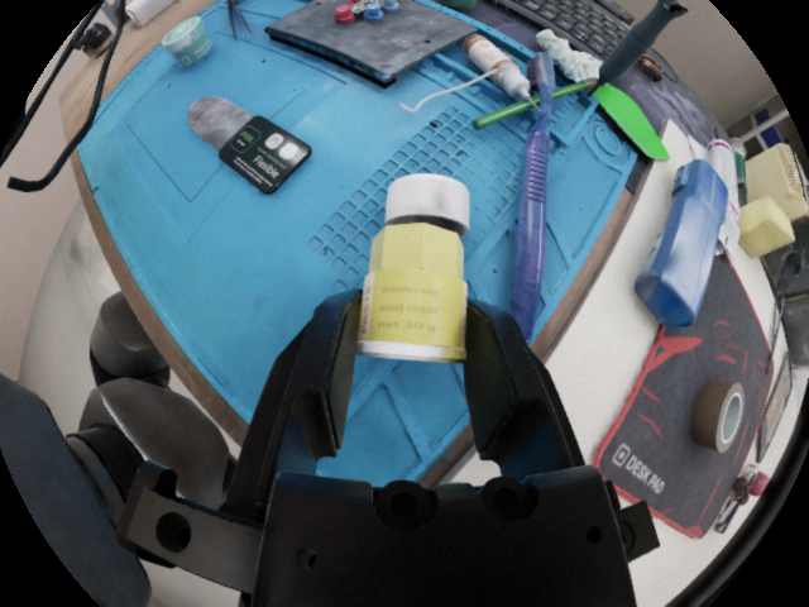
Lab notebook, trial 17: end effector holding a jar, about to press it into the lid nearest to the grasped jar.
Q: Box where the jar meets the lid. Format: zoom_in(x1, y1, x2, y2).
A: zoom_in(280, 110, 600, 430)
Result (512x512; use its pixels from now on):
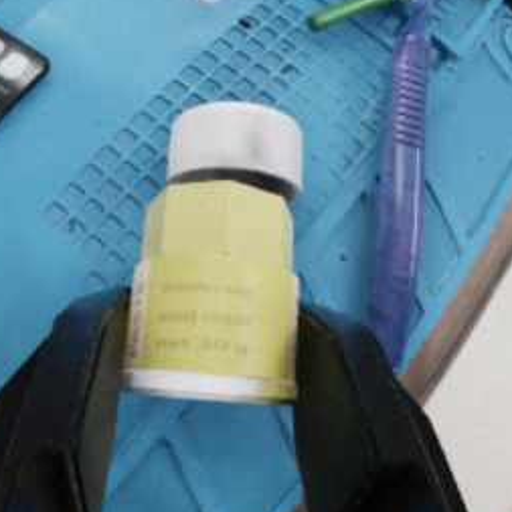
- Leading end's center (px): (220, 212)
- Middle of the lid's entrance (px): (233, 192)
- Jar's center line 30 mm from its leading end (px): (210, 357)
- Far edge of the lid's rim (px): (231, 210)
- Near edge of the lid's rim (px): (235, 169)
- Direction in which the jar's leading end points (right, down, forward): [0.08, -0.98, 0.19]
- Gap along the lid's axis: 12 mm
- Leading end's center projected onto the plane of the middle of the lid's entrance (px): (224, 161)
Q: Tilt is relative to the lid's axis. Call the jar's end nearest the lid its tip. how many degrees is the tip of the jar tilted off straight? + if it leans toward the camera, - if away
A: -7°
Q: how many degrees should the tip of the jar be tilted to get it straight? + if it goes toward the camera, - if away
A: +7°
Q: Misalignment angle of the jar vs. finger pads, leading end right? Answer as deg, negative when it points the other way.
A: +1
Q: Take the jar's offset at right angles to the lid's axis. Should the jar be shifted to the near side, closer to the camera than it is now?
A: No
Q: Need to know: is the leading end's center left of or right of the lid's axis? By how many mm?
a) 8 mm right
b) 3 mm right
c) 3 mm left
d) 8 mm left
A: c
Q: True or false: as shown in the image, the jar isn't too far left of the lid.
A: False
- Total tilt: 7 degrees
